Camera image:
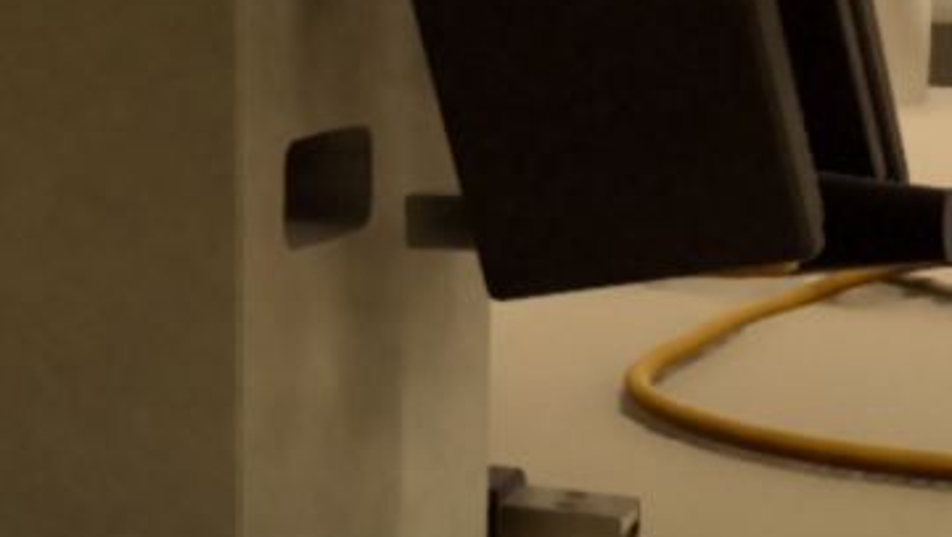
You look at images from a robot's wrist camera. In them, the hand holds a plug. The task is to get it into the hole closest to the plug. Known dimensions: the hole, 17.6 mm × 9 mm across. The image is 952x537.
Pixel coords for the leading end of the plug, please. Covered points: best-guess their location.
[434, 215]
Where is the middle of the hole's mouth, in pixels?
[329, 185]
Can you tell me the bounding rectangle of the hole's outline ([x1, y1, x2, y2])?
[283, 121, 372, 255]
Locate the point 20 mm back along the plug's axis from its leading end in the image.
[681, 220]
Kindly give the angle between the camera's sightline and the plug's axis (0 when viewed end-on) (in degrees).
67.1
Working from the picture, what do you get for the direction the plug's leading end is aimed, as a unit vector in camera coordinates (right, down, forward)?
[-0.81, -0.01, 0.59]
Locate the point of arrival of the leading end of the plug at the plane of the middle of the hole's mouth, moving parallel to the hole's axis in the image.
[355, 210]
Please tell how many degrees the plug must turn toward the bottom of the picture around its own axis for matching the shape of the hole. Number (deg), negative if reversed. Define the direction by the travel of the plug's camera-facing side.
1.8
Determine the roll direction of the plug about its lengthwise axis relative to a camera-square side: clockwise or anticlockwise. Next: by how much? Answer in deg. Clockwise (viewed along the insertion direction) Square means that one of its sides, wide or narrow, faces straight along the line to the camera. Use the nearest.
5.7° anticlockwise
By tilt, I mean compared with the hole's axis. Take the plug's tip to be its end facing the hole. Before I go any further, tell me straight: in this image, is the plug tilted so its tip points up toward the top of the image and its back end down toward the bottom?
No
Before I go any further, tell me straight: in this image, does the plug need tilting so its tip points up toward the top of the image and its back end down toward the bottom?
Yes
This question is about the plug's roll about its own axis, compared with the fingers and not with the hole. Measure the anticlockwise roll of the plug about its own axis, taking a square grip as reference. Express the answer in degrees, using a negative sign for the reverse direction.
-5.5
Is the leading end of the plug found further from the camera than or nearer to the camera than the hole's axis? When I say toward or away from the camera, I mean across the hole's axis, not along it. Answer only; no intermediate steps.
further
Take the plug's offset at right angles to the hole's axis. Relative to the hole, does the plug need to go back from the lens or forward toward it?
Forward toward the lens, 5.6 mm.
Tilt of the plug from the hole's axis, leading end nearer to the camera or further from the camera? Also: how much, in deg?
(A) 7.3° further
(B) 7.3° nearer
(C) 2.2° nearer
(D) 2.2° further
D
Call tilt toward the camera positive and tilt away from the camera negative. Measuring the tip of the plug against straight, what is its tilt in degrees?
-2.2°
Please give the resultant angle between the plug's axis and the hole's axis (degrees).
3.4
